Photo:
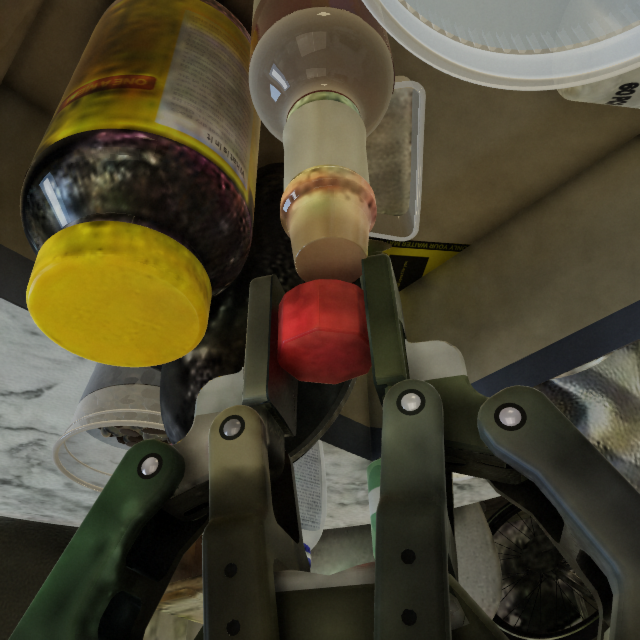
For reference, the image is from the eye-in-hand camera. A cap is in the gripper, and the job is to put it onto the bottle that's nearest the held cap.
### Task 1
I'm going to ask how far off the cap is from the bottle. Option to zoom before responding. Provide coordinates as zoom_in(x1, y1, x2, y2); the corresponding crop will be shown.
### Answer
zoom_in(230, 190, 430, 390)
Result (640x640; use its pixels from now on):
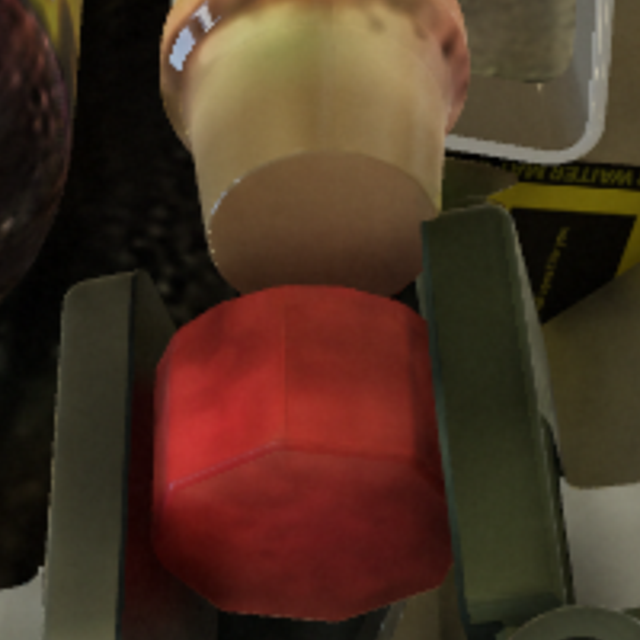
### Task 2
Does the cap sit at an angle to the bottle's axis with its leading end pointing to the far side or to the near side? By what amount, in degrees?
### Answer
near side, 3°
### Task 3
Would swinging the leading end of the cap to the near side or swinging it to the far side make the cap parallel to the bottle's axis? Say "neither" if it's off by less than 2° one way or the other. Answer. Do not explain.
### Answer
far side
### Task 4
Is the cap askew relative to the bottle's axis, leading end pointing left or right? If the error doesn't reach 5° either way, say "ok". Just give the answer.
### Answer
ok
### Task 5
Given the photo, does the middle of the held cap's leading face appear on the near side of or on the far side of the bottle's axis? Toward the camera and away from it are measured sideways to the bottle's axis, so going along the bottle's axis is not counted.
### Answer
far side
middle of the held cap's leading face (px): (307, 385)
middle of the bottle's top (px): (322, 237)
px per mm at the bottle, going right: 12.9
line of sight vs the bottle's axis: 45°
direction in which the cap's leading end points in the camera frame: [-0.02, -0.81, 0.59]
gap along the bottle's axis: 7.0 mm
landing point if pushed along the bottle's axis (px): (304, 319)
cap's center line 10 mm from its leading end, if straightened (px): (312, 485)
